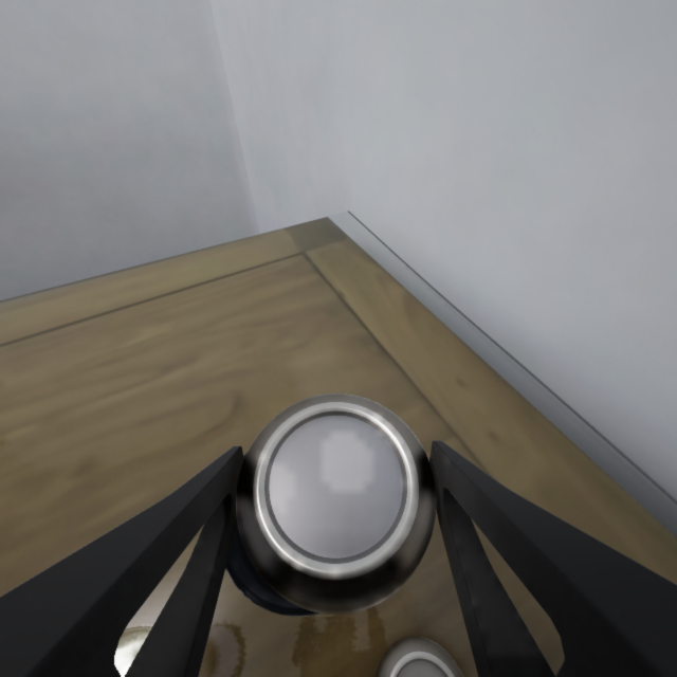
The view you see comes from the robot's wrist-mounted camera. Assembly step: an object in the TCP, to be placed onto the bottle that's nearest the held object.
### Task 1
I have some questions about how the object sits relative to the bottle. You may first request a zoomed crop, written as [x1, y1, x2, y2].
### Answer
[130, 277, 530, 677]
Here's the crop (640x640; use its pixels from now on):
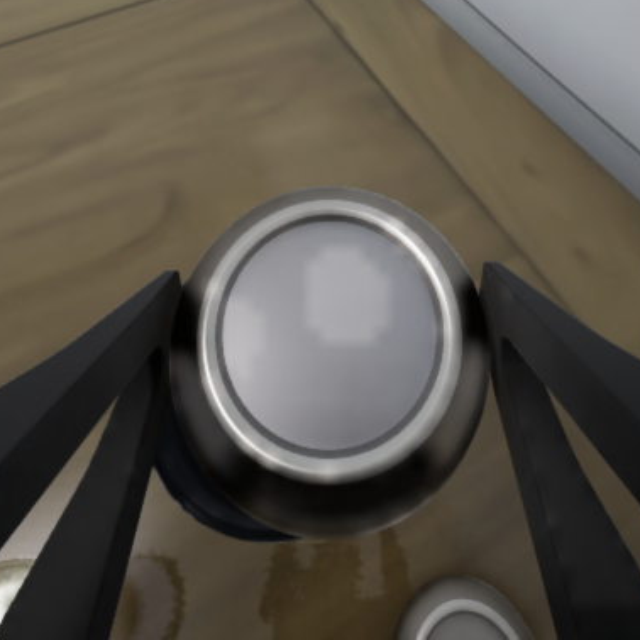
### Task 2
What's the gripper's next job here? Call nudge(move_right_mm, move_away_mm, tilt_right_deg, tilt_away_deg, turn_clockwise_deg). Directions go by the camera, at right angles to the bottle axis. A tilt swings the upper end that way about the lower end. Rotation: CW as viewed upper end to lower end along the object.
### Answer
nudge(-11.4, -0.2, 0, 4, 0)
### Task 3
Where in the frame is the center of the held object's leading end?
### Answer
[330, 336]
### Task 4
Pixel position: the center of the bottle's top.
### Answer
[279, 360]
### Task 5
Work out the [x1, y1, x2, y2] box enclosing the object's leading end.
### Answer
[174, 197, 485, 539]
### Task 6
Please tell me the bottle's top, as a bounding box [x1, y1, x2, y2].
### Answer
[136, 233, 416, 543]
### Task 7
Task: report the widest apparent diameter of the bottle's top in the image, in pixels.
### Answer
312 px
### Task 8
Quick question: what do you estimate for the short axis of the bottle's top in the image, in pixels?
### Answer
273 px
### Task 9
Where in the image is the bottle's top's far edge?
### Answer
[261, 235]
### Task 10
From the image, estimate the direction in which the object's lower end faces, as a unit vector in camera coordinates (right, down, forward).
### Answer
[0.00, 0.62, 0.79]
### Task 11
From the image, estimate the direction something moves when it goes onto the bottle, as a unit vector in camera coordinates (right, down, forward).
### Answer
[0.01, 0.67, 0.74]
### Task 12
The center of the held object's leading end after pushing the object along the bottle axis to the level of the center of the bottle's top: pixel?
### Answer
[330, 346]
